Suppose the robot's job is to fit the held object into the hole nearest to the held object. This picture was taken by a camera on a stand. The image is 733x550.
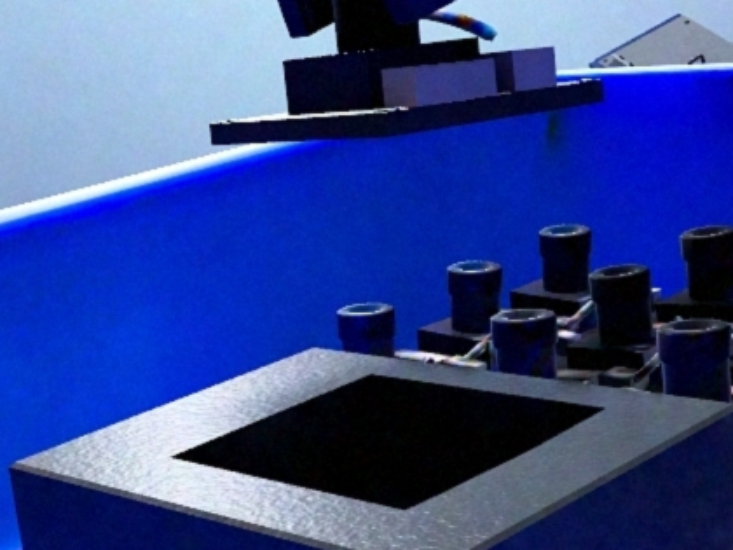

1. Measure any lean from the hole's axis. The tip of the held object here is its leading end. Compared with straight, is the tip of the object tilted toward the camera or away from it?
The tip is tilted 4° toward the camera.

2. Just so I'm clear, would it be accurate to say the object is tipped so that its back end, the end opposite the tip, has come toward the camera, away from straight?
No

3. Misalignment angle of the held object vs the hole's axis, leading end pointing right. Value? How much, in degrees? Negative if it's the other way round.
0

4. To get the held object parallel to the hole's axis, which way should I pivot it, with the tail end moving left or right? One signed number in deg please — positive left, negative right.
0

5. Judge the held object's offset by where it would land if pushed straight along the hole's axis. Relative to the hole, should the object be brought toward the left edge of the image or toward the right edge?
It should be brought toward the left edge.

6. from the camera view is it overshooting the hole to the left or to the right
to the right

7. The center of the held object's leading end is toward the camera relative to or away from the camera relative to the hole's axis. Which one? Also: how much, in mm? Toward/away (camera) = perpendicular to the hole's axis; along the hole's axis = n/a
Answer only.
away, 21 mm

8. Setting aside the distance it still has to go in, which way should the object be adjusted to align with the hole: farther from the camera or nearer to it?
Nearer

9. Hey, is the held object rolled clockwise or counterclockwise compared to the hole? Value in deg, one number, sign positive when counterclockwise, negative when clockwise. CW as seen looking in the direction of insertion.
-8

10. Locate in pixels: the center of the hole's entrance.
(387, 433)

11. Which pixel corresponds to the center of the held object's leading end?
(402, 124)

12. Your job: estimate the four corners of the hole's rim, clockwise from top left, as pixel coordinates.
(168, 457), (370, 373), (611, 408), (409, 511)

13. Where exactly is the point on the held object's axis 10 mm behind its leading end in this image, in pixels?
(395, 50)

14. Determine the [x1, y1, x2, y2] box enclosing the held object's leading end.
[211, 101, 604, 145]

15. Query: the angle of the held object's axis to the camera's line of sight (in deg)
87°

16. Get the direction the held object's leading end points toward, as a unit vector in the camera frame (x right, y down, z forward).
[0.12, 0.98, 0.16]

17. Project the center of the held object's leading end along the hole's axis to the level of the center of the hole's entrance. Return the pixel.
(428, 382)

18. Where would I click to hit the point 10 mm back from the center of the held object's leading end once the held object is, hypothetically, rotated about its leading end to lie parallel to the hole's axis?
(395, 50)

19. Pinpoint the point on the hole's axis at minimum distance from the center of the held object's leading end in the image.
(357, 151)
